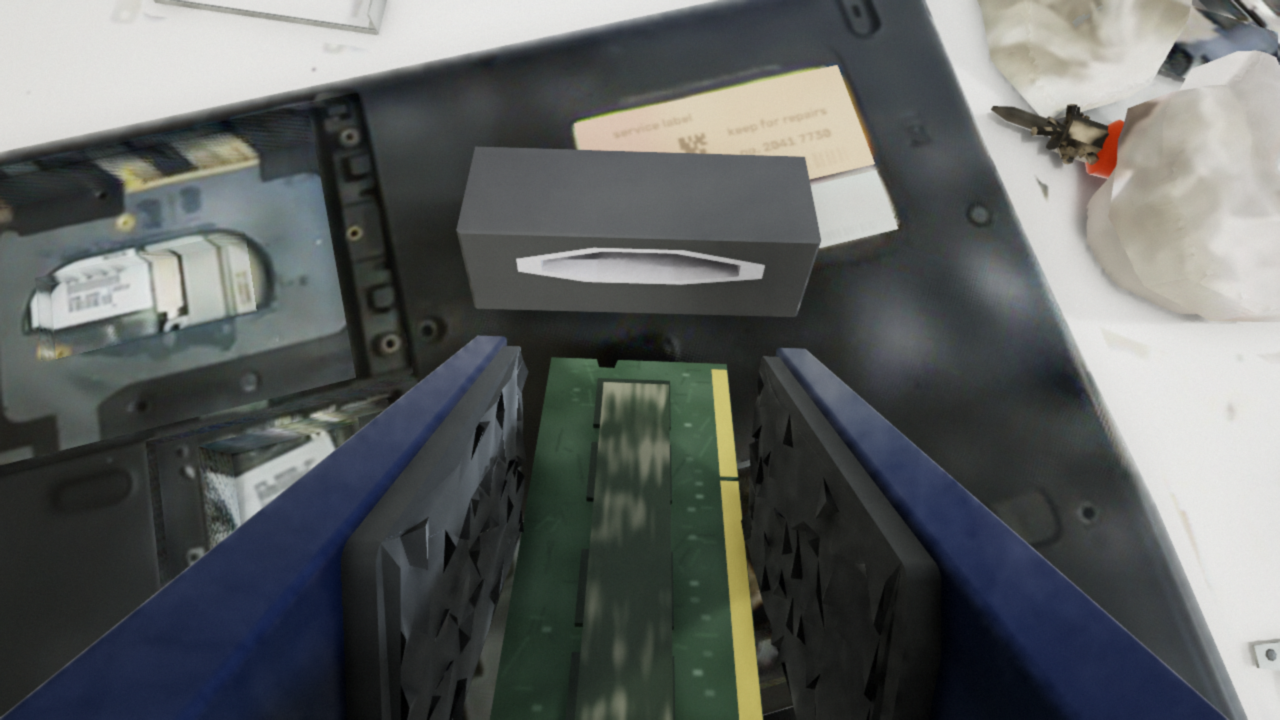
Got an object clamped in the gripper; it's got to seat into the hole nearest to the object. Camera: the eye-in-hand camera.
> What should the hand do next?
Tilt the object's rear end 12.4° away from the viewer, pivoting on its leading end. Shift the object 9.6 mm toward the viewer. Then push it straight in.
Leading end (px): (639, 363)
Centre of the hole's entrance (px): (640, 266)
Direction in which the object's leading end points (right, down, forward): [0.02, -0.66, 0.75]
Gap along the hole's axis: 12.7 mm
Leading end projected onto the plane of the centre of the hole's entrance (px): (639, 304)
